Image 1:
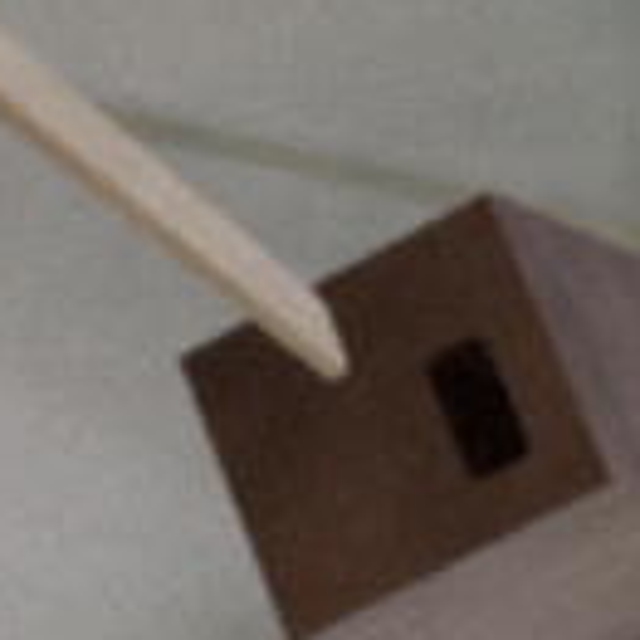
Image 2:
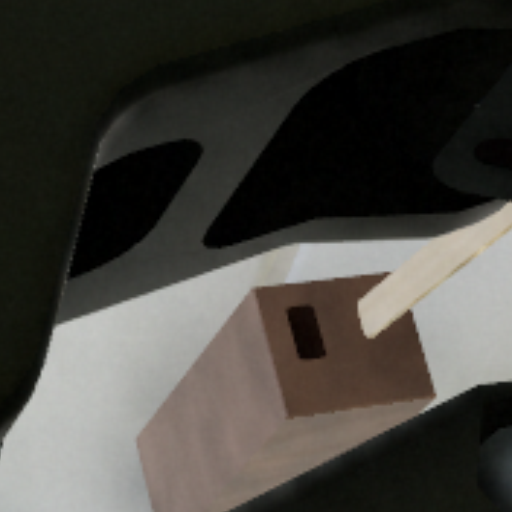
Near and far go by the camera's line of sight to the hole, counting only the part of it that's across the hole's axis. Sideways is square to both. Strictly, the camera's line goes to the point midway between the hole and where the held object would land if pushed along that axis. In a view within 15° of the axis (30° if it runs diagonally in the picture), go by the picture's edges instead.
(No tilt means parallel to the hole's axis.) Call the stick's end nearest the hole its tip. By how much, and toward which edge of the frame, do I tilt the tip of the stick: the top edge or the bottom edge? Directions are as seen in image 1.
10° toward the top edge
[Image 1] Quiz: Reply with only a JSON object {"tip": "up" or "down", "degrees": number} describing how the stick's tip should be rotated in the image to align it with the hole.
{"tip": "up", "degrees": 10}
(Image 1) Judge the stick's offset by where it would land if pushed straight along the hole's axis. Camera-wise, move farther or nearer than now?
Nearer
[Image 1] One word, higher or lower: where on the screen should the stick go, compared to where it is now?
lower
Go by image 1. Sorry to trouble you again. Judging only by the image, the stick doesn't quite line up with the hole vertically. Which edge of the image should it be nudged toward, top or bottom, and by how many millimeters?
Bottom, 1.4 mm
